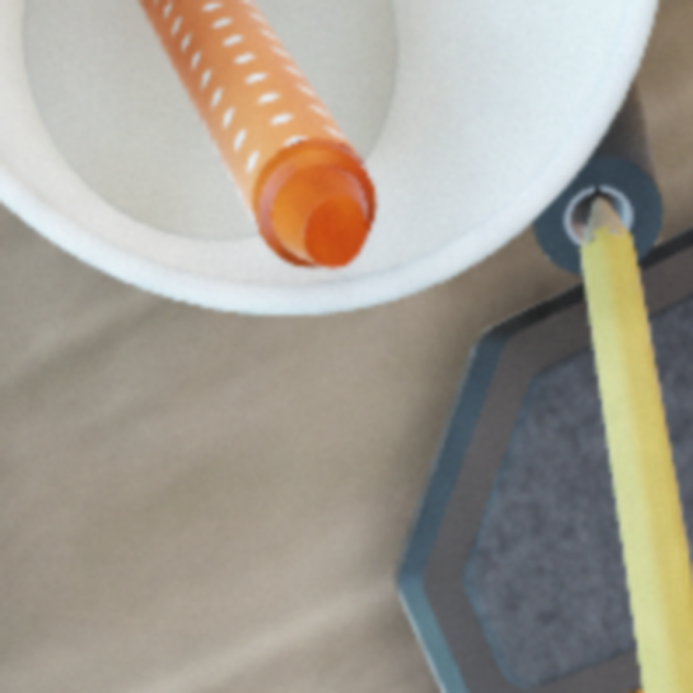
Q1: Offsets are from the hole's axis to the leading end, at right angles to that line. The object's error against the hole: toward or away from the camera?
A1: Toward

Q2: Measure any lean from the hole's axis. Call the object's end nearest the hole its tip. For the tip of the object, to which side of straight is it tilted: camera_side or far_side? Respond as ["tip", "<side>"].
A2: ["tip", "camera_side"]

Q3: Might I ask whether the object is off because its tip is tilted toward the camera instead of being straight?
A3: Yes

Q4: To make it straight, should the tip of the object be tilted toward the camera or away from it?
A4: The tip should be tilted 3° away from the camera.
